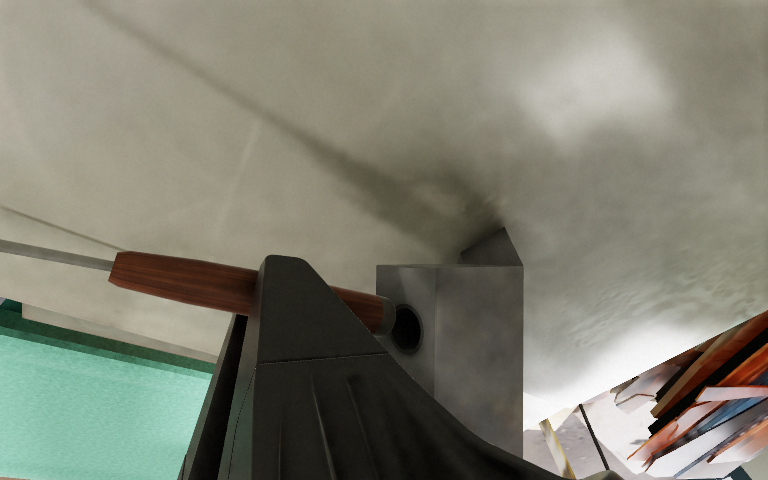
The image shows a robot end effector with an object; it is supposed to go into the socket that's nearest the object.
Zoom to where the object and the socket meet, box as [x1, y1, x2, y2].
[330, 250, 460, 380]
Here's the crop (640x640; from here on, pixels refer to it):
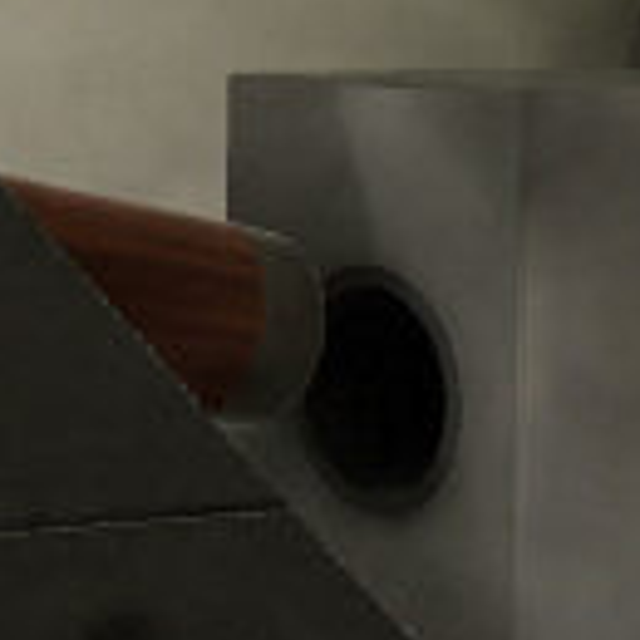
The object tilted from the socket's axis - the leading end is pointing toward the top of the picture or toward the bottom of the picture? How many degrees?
14° down
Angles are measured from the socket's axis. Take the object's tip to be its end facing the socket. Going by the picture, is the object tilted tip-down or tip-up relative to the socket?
tip-down
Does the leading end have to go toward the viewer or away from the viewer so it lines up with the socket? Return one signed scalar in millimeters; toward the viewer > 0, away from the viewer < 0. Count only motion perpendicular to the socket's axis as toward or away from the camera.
3.0
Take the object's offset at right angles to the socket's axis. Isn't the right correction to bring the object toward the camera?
Yes
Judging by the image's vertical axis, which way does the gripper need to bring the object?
Down
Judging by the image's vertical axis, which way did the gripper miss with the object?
Up
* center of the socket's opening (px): (371, 389)
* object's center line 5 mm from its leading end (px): (214, 322)
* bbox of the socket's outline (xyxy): [302, 284, 445, 496]
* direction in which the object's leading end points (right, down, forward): [0.78, 0.26, 0.56]
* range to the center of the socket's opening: 11.7 cm
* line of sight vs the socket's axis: 47°
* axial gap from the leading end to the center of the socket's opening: 4.2 mm
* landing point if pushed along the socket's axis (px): (328, 327)
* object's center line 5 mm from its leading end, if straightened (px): (216, 342)
